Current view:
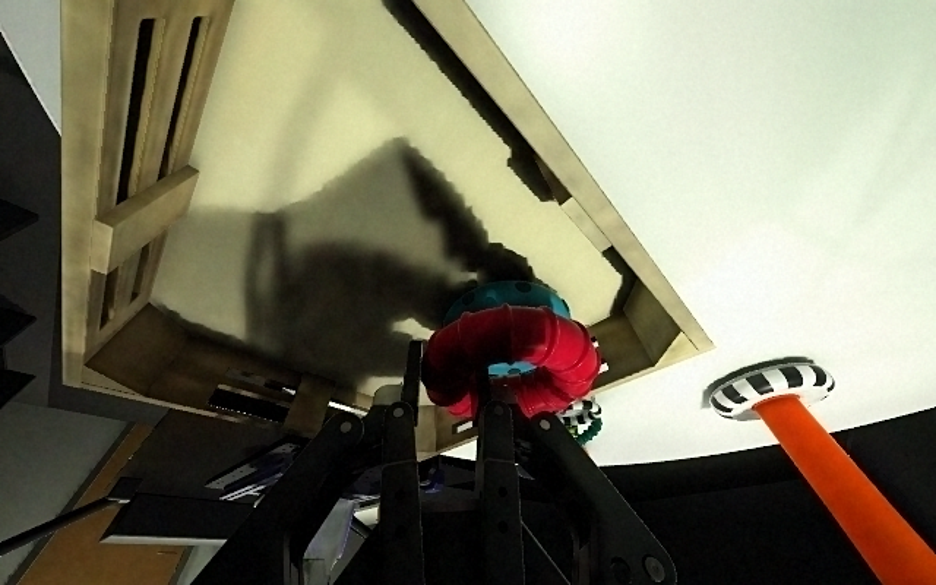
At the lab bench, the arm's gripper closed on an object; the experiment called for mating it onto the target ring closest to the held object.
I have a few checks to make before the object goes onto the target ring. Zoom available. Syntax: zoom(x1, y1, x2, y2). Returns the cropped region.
zoom(330, 160, 610, 440)
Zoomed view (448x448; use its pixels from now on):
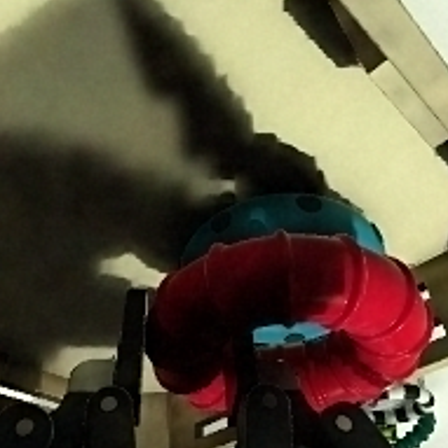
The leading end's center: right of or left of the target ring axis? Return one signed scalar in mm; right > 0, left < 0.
-2.7
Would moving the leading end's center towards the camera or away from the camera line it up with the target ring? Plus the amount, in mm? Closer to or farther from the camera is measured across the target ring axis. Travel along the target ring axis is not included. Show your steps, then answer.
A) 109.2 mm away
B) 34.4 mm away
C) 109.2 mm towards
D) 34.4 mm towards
Leading end at (278,302), target ring at (285,302)
Gap along the axis ≈ 22.3 mm
Pushed straight on, it lands at (271,255)
Its miss has a component of 47.8 px towards the camera
Scale that way ≈ 1.39 px/mm
Offset = 47.8 / 1.39 = 34.4 mm
So: B
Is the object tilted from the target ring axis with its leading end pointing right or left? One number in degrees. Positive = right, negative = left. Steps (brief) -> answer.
Leading end at (278,302)
20 mm back along its center line: (285,352)
If it were straight, that would be at (285,352)
The difference has a component of 0.7 px left
At about 3.0 px/mm, that's 0.7 / 3.0 = 0.2 mm
Its rear end leans asin(0.2 / 20) = 1° that way, so its leading end points right
So: 1
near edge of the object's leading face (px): (266,228)
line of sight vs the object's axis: 57°
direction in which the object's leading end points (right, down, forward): [-0.02, -0.71, 0.70]
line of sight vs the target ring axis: 57°
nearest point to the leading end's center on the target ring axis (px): (292,346)
